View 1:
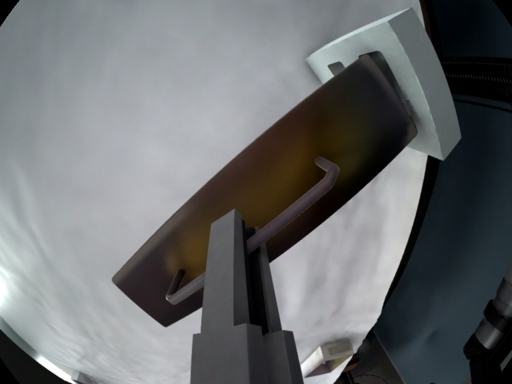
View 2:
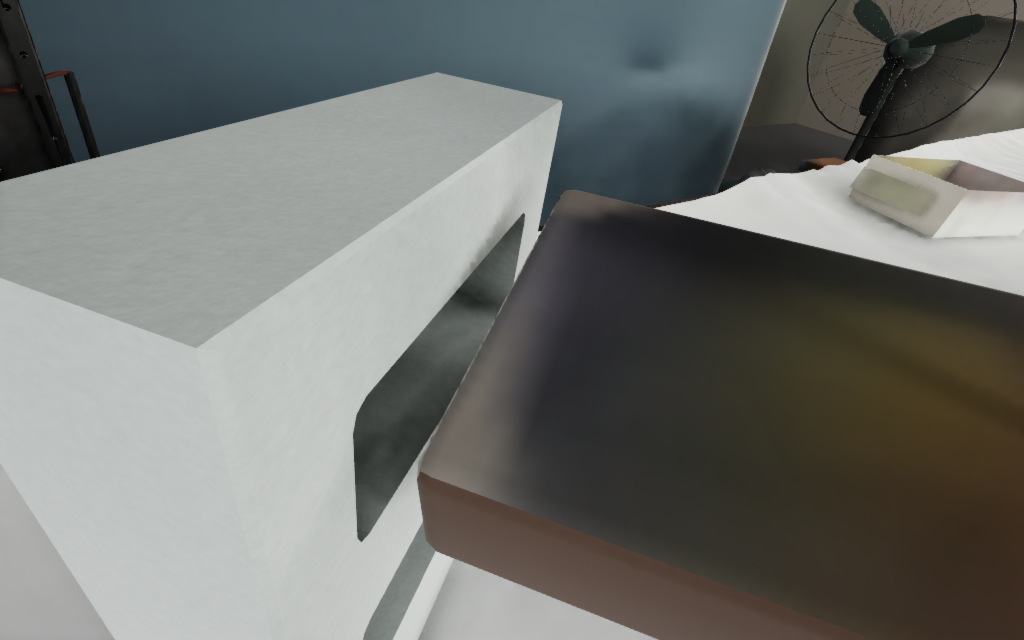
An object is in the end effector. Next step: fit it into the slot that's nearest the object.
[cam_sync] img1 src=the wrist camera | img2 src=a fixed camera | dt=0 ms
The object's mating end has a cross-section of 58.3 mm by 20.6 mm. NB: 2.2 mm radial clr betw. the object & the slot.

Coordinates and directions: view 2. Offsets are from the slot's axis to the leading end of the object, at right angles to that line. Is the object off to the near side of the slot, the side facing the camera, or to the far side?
near

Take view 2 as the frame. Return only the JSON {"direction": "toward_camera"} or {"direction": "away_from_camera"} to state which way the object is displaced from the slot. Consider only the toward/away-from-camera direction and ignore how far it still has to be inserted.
{"direction": "toward_camera"}

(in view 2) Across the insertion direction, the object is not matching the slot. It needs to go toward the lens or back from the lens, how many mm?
Back from the lens, 6.8 mm.

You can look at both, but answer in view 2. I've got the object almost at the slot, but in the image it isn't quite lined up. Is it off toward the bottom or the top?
top

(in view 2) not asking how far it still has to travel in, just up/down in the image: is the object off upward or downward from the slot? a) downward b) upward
b

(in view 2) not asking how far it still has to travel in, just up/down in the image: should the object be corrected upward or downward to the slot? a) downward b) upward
a
